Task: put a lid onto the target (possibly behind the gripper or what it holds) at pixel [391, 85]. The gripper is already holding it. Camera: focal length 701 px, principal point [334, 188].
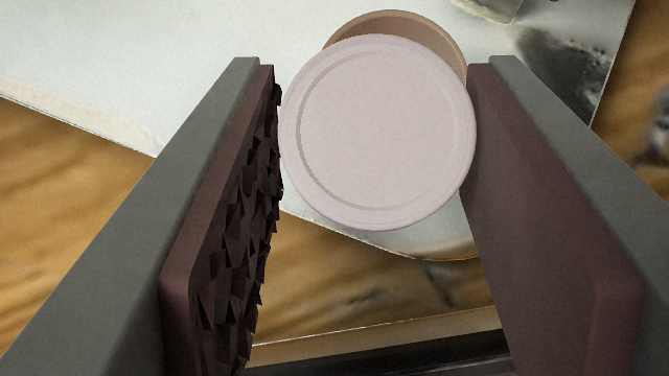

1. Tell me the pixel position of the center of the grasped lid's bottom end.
[375, 137]

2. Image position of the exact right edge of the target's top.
[471, 85]

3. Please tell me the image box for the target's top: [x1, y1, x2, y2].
[312, 8, 470, 164]

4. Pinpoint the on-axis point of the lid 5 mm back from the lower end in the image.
[377, 131]

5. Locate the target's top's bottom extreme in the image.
[391, 165]

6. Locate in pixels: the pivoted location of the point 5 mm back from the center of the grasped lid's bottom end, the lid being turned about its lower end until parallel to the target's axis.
[377, 130]

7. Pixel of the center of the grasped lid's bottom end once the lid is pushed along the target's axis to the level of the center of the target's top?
[372, 145]

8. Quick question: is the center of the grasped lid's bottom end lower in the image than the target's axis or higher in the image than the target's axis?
lower

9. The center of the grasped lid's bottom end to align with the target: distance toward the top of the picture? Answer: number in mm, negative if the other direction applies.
8
